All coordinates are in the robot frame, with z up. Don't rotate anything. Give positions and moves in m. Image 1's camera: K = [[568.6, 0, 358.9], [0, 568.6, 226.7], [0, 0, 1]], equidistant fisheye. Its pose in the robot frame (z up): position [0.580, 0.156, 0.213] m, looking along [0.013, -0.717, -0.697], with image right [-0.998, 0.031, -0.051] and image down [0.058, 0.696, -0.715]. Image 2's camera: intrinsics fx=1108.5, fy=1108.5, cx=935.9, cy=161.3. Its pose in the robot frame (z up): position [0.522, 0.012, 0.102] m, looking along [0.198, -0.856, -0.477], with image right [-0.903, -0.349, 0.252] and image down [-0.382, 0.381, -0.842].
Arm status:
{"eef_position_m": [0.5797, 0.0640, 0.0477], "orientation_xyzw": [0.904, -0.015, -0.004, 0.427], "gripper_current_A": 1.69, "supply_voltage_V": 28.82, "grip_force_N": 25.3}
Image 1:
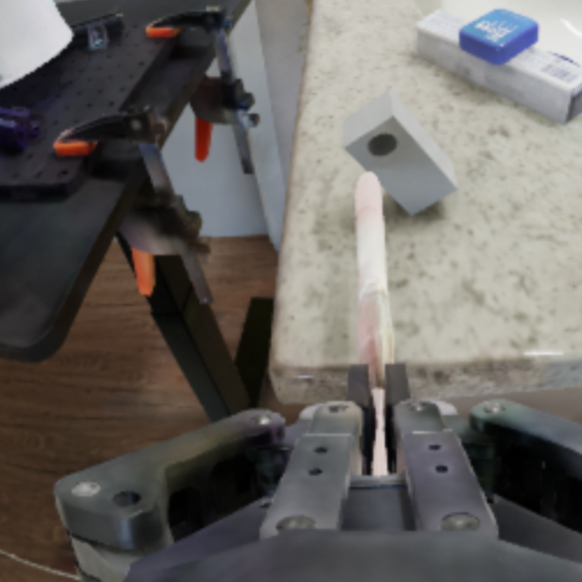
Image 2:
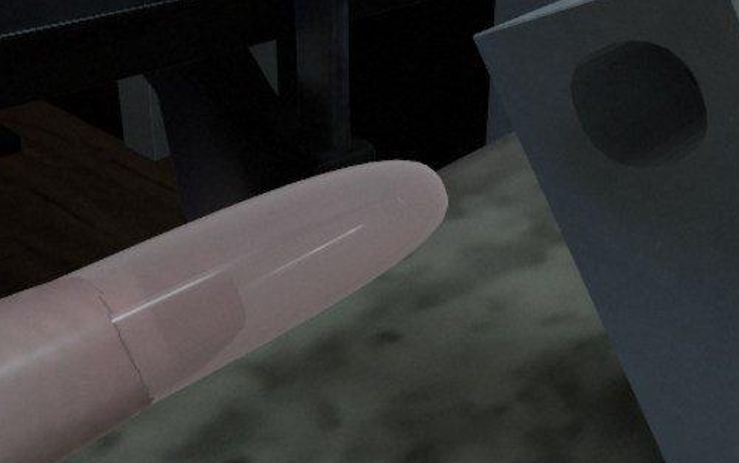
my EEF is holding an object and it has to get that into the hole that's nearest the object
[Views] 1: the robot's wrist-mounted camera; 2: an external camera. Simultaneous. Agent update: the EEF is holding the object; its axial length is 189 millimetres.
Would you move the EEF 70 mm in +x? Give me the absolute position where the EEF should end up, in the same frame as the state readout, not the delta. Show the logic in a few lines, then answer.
Now at [0.5797, 0.0640, 0.0477]
Move by [0.0700, 0.0000, 0.0000]
x: 0.5797 + 0.0700 = 0.6497
y: 0.0640 + 0.0000 = 0.0640
z: 0.0477 + 0.0000 = 0.0477
Final answer: [0.6497, 0.0640, 0.0477]

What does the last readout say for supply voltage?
28.82 V

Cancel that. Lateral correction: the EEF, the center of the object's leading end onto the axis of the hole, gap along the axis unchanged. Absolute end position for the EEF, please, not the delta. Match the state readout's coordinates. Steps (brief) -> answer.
Now at [0.5797, 0.0640, 0.0477]
Move by [-0.0083, 0.0000, 0.0045]
x: 0.5797 - 0.0083 = 0.5714
y: 0.0640 + 0.0000 = 0.0640
z: 0.0477 + 0.0045 = 0.0522
Final answer: [0.5714, 0.0640, 0.0522]
